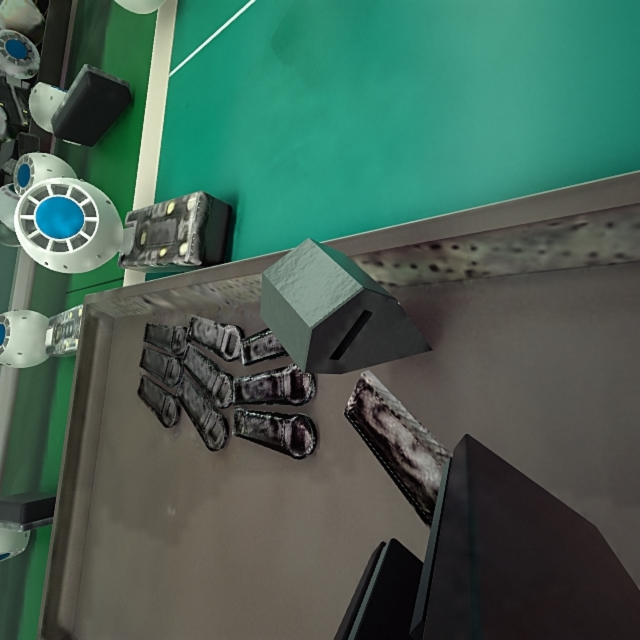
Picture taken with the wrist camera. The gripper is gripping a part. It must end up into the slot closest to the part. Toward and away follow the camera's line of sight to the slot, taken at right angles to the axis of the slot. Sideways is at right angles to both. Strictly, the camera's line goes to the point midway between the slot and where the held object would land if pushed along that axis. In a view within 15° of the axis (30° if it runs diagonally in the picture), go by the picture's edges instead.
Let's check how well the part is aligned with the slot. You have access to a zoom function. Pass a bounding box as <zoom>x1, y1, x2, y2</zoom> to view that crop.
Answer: <zoom>160, 220, 480, 540</zoom>
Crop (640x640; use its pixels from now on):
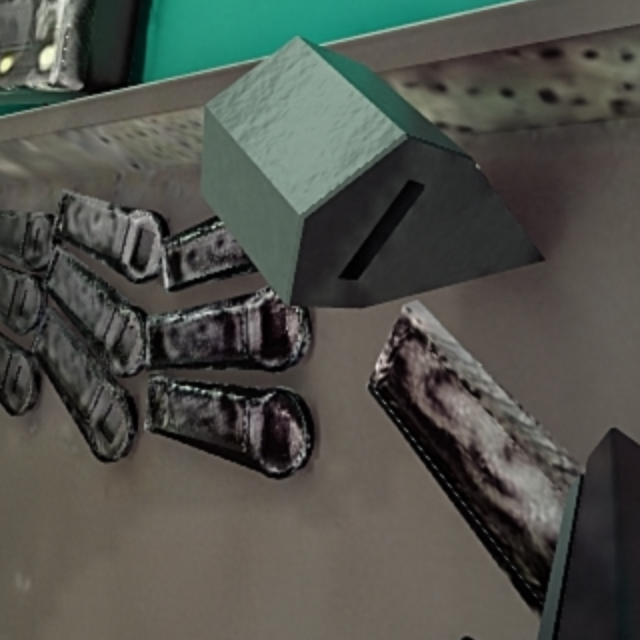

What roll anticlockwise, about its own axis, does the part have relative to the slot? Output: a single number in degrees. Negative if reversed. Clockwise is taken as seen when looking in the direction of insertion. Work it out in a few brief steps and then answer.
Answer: Across its leading end, its midline runs from (381, 348) to (399, 341)
Matched to the slot, that would run from (383, 345) to (397, 344)
So it's rolled about 22° anticlockwise
Answer: 22

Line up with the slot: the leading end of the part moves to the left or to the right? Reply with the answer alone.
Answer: right

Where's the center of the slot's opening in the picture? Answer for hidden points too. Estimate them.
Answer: (382, 232)

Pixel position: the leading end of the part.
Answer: (390, 344)

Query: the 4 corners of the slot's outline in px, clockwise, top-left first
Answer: (408, 179), (427, 184), (357, 280), (337, 278)

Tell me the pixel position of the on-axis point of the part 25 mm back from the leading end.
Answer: (541, 521)

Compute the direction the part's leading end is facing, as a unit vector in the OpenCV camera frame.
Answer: [-0.56, -0.60, 0.57]

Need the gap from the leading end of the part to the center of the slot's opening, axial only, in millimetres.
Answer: 12.7 mm

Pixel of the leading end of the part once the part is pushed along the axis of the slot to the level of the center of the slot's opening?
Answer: (331, 274)

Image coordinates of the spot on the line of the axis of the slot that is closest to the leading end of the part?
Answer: (445, 298)

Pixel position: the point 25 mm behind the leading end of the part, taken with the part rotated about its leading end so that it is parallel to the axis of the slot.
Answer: (540, 522)

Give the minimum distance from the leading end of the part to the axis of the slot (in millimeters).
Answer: 8.6 mm
